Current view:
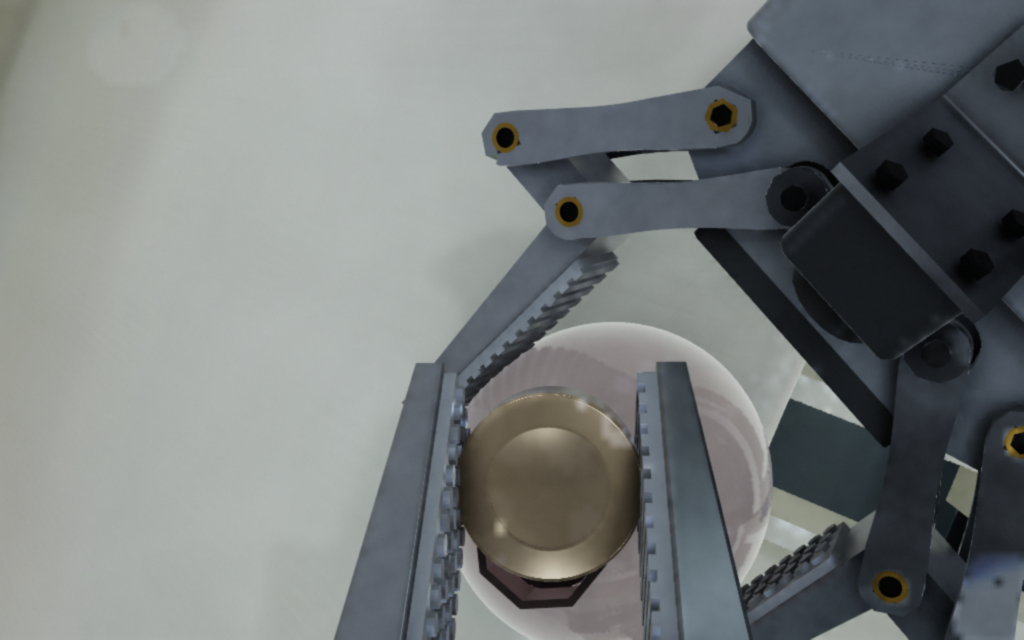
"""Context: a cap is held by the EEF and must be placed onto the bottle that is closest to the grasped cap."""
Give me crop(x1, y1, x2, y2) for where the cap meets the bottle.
crop(240, 150, 730, 640)
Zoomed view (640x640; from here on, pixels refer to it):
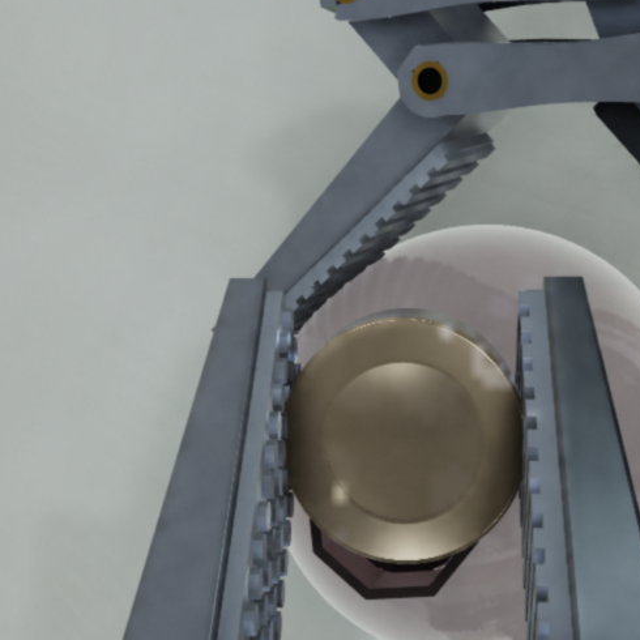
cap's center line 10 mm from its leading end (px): (405, 434)
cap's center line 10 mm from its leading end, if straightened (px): (391, 431)
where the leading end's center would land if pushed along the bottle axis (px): (412, 418)
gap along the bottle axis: 3 mm
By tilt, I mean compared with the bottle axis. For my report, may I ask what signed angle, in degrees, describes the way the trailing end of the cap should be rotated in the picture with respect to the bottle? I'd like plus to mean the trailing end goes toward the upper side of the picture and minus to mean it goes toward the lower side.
+2.0°
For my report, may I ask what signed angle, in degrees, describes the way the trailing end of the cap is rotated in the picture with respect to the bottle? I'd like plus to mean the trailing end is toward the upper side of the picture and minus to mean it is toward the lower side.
-2.0°
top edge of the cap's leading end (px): (408, 307)
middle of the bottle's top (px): (391, 512)
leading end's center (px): (408, 421)
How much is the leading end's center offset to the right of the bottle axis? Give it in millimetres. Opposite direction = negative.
3
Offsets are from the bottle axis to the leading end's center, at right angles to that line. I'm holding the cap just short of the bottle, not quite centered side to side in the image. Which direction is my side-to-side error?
Rightward.
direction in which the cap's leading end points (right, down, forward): [0.08, 0.00, 1.00]
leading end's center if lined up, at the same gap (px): (386, 516)
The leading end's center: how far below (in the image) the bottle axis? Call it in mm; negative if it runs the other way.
-12
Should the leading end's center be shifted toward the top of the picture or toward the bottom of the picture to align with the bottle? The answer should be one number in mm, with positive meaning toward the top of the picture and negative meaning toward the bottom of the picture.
-12
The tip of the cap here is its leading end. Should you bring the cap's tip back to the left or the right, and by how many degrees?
The right, 9.3°
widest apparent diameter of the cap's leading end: 229 px
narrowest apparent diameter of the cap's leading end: 224 px
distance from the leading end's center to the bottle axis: 13 mm
